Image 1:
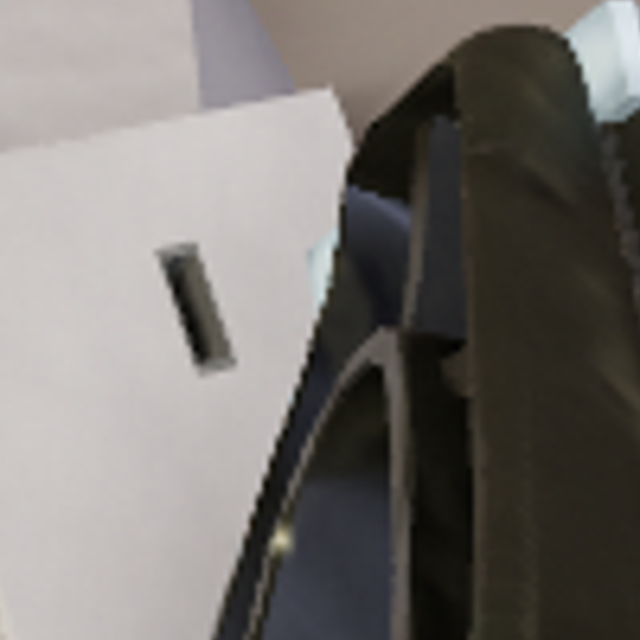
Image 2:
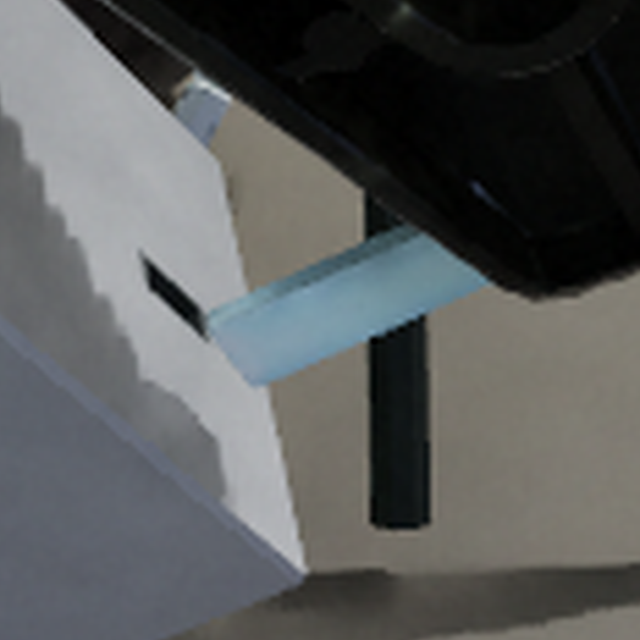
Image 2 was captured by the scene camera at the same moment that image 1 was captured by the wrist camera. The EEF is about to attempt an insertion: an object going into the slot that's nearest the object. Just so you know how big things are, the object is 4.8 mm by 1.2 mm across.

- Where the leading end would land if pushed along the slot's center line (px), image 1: x=302, y=316
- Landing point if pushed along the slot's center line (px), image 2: x=176, y=374
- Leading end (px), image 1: x=323, y=298

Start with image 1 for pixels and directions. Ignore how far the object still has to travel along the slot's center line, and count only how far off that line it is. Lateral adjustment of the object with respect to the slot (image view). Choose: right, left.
Left

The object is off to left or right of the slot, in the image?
Right
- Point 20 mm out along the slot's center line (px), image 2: x=556, y=127

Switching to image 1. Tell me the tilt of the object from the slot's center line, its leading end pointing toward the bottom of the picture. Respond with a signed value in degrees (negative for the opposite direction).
-0.3

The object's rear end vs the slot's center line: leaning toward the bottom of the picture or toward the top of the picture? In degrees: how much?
0.3° down
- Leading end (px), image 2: x=226, y=352
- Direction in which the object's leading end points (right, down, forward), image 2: [-0.84, 0.40, 0.36]
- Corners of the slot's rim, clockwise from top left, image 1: x=161, y=259, x=195, y=252, x=231, y=356, x=197, y=364
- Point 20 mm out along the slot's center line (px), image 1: x=362, y=155
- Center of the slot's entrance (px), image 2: x=174, y=297
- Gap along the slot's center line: 2.7 mm

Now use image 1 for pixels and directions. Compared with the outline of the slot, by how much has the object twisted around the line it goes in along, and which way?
Clockwise, 10.6°.
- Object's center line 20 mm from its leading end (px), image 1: x=505, y=147
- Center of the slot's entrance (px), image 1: x=196, y=308
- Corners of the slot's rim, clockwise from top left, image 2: x=144, y=256, x=198, y=306, x=204, y=338, x=150, y=288
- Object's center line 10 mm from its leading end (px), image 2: x=420, y=267
